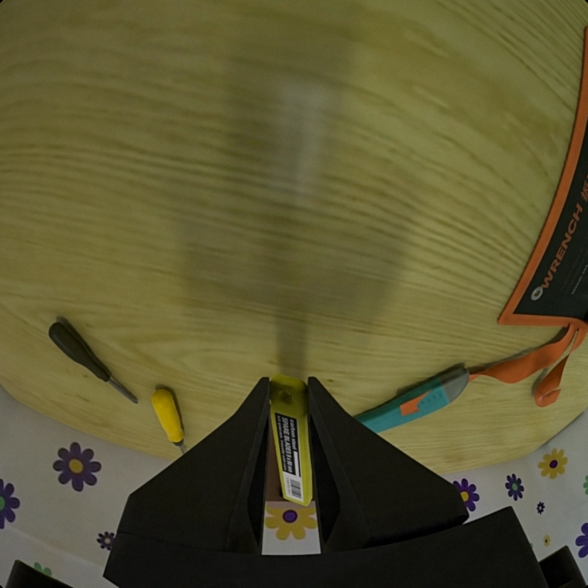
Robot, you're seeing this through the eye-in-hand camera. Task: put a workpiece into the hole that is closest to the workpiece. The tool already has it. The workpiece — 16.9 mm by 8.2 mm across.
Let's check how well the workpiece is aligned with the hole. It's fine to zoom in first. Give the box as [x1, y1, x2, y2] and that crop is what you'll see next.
[230, 440, 330, 540]
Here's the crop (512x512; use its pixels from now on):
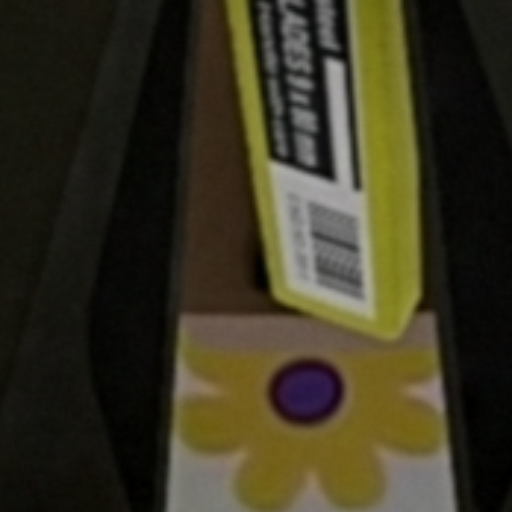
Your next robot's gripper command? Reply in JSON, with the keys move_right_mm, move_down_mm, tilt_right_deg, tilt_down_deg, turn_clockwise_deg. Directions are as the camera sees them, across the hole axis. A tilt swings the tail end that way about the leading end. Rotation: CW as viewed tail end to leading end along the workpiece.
{"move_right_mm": -4.0, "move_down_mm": -6.7, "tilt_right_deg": 1, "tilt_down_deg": 13, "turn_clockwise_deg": -25}
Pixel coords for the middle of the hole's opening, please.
[315, 257]
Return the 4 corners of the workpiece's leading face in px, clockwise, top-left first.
[298, 252], [422, 295], [397, 346], [271, 300]
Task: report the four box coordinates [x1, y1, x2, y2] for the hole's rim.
[244, 224, 387, 290]
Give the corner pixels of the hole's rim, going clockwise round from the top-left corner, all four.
[245, 225], [385, 224], [387, 289], [244, 290]
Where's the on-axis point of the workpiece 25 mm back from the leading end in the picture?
[338, 206]
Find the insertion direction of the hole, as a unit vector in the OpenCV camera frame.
[0.03, 0.81, 0.59]
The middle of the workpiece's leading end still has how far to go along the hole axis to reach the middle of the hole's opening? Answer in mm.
Can't tell exactly when looking along the axis: probably 0 to 13 mm. A side view would help.
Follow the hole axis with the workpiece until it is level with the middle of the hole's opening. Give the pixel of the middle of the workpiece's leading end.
[347, 305]
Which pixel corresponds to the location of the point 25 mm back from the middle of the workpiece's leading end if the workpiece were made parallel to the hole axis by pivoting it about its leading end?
[342, 251]
